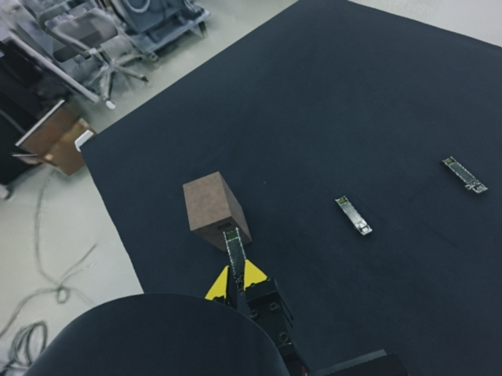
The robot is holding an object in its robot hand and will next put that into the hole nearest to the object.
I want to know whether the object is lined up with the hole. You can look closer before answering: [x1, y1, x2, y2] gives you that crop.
[160, 200, 260, 300]
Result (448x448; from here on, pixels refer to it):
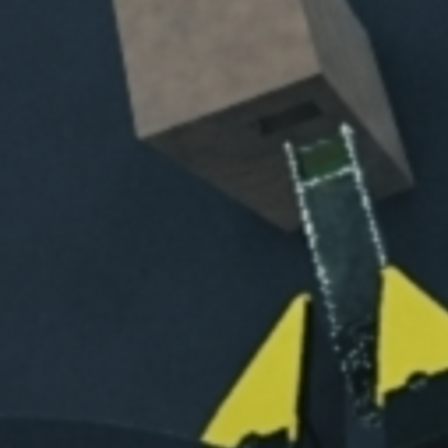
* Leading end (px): (320, 137)
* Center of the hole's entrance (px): (286, 118)
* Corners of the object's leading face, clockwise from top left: (284, 142), (345, 120), (354, 133), (295, 155)
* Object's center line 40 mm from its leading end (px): (371, 323)
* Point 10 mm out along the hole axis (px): (297, 158)
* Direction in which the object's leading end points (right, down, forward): [-0.29, -0.80, 0.53]
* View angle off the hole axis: 68.1 degrees
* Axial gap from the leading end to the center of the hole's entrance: 13 mm
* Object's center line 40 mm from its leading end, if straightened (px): (371, 325)
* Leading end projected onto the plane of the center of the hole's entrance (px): (305, 84)
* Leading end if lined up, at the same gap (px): (300, 169)

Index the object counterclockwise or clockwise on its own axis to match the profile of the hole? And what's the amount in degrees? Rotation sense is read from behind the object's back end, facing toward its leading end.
Counterclockwise, 1.1 degrees

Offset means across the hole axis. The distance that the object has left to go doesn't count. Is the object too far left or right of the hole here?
right

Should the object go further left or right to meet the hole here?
left

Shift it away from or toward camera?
Away

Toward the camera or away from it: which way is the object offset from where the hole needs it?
Toward
